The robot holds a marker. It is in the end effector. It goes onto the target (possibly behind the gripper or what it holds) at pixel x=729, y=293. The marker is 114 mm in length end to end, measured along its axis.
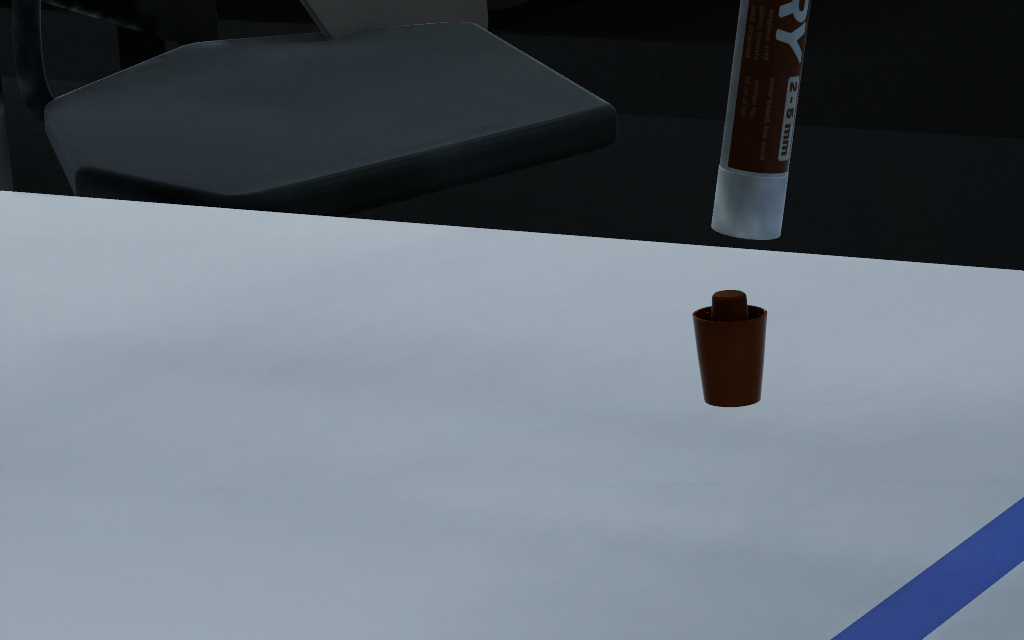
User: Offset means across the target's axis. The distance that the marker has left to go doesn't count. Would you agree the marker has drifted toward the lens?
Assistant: No

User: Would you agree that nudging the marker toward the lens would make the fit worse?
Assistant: No

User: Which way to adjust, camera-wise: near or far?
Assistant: Near.

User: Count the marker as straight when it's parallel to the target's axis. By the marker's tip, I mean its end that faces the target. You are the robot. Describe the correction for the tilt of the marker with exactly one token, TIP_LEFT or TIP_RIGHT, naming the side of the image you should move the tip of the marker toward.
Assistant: TIP_RIGHT

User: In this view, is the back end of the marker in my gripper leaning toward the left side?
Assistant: No

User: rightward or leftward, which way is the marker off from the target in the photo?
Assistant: rightward

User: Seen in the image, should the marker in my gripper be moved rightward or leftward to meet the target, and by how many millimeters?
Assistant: Leftward, 4.7 mm

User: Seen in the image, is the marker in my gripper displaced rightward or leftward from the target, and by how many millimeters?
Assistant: Rightward, 4.7 mm
